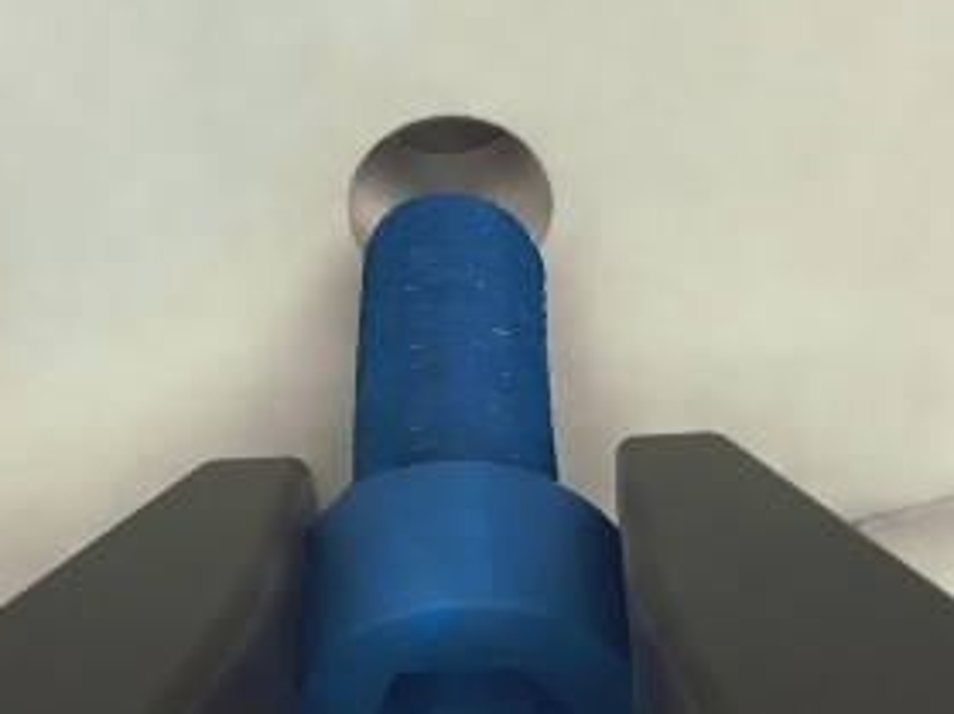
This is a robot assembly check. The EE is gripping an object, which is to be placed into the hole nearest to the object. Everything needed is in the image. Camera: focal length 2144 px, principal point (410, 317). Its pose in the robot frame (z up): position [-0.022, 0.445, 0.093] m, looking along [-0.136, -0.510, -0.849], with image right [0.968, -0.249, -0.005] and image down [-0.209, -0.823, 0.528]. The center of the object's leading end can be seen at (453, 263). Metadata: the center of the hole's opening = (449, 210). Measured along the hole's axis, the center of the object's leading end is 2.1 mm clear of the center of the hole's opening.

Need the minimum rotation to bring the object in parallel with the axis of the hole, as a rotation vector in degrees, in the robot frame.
[-5, 1, 0]
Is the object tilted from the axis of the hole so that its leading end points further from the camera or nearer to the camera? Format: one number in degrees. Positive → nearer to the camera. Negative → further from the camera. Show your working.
If it were straight, the object would be seen about 30° from end-on
It's seen about 36° from end-on
Its rear end leans 36 - 30 = 6° further from the camera, so its leading end points nearer to the camera
Answer: 6
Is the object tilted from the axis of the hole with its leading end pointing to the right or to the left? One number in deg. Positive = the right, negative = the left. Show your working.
Leading end at (453, 263)
20 mm back along its center line: (465, 578)
If it were straight, that would be at (459, 541)
The difference has a component of 5.6 px to the right
At about 27.27 px/mm, that's 5.6 / 27.27 = 0.2 mm
Its rear end leans asin(0.2 / 20) = 1° that way, so its leading end points to the left
Answer: -1
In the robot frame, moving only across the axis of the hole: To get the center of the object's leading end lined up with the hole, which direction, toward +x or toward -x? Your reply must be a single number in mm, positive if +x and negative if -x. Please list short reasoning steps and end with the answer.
Move to the right ≈ -0.1 mm, along [0.98, -0.22, 0.00]
Move further from the camera ≈ -1.6 mm, along [-0.22, -0.98, 0.00]
x: -0.1 × 0.98 + -1.6 × -0.22 = 0.3 mm
Answer: 0.3
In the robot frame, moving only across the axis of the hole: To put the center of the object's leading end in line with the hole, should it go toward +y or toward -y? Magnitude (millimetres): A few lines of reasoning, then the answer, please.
Move to the right ≈ -0.1 mm, along [0.98, -0.22, 0.00]
Move further from the camera ≈ -1.6 mm, along [-0.22, -0.98, 0.00]
y: -0.1 × -0.22 + -1.6 × -0.98 = 1.6 mm
Answer: 1.6 mm +y
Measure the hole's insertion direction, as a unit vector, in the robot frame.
[0.00, 0.00, -1.00]
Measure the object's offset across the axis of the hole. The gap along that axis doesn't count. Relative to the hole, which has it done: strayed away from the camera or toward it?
away
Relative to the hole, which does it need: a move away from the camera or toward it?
toward
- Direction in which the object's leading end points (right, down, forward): [-0.01, -0.60, 0.80]
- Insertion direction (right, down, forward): [0.01, -0.53, 0.85]
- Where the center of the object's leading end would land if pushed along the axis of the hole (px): (452, 240)
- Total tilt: 5°
